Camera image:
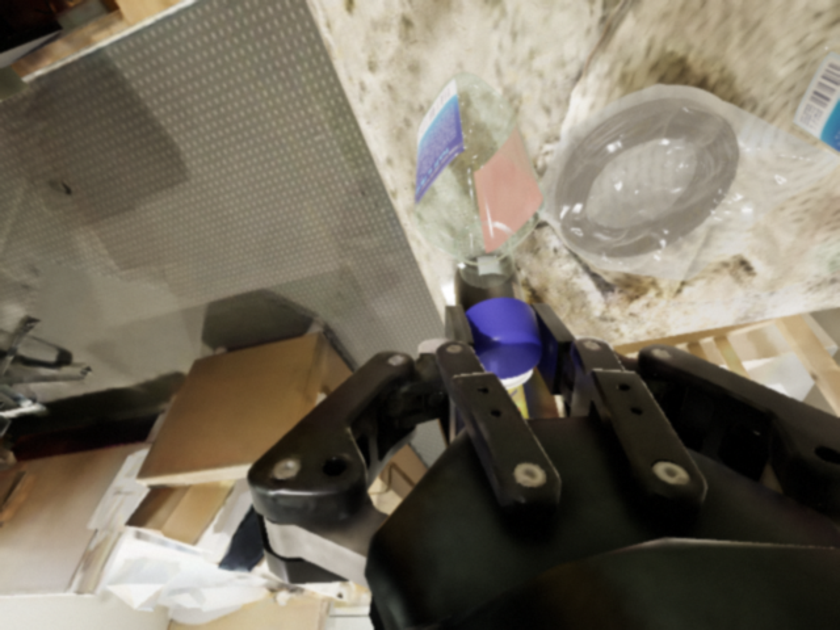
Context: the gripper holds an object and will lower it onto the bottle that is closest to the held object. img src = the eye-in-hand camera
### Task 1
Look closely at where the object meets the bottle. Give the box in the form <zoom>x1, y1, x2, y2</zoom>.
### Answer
<zoom>390, 210, 580, 400</zoom>
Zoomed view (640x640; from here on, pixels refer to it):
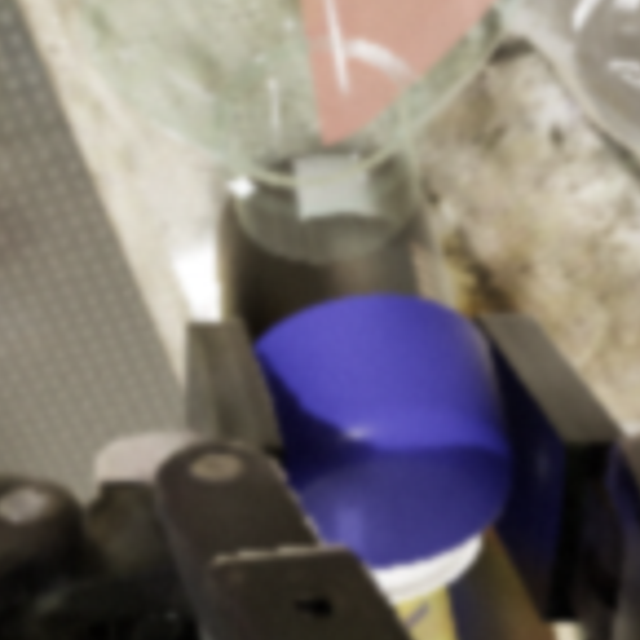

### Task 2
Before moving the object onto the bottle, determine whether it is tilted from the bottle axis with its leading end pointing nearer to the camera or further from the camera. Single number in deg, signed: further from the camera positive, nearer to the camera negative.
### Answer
-3

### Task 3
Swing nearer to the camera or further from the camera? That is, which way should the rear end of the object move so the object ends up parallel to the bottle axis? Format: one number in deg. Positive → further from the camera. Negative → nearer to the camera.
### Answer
-3

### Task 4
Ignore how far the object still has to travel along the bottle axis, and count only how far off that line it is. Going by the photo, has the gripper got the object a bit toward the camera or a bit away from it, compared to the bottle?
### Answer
A bit away from the camera, 2.1 mm.

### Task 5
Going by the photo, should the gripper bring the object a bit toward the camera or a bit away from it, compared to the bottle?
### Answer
A bit toward the camera, 2.1 mm.

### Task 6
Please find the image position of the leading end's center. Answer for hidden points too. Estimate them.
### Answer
[360, 378]

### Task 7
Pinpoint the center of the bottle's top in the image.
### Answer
[327, 195]

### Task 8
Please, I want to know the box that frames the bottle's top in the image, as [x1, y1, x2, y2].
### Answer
[236, 121, 421, 263]

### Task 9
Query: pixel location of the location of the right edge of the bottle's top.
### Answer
[422, 180]

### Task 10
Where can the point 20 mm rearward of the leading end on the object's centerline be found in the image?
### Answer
[386, 514]

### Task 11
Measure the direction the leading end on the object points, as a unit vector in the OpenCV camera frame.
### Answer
[-0.02, -0.76, 0.64]

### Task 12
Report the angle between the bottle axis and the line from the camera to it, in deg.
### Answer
41°

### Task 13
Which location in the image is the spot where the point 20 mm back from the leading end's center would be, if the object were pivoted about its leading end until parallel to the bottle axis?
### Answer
[380, 509]

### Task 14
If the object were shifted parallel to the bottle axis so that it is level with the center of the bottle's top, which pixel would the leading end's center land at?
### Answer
[334, 206]
